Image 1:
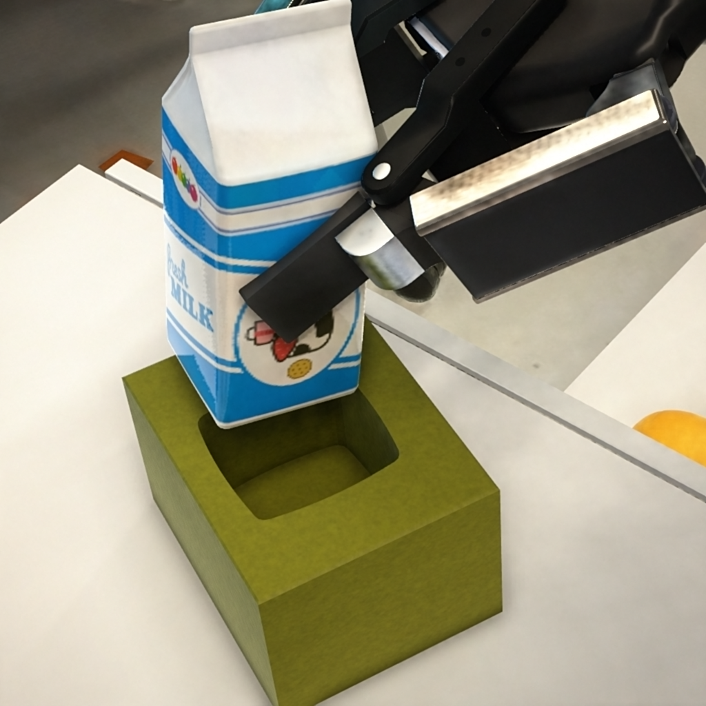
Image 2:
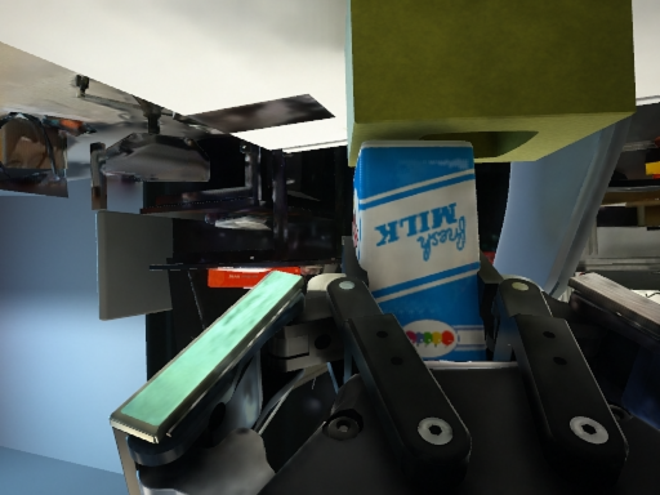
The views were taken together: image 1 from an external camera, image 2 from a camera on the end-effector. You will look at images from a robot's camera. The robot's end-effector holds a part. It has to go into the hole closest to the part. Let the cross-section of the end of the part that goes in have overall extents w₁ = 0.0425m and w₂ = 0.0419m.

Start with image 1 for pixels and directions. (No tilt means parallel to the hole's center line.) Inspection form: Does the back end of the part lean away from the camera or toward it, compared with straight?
The back end leans 4° away from the camera.
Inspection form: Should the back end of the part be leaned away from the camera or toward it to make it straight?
The back end should be leaned 4° toward the camera.
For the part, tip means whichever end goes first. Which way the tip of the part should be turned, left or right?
It should be turned to the right.
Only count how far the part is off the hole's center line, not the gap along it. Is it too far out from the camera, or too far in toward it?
Too far out from the camera, 22.0 mm.
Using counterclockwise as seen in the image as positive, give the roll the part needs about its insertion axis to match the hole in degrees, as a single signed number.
2
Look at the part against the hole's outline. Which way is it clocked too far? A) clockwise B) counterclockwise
A
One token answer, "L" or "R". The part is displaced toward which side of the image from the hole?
L
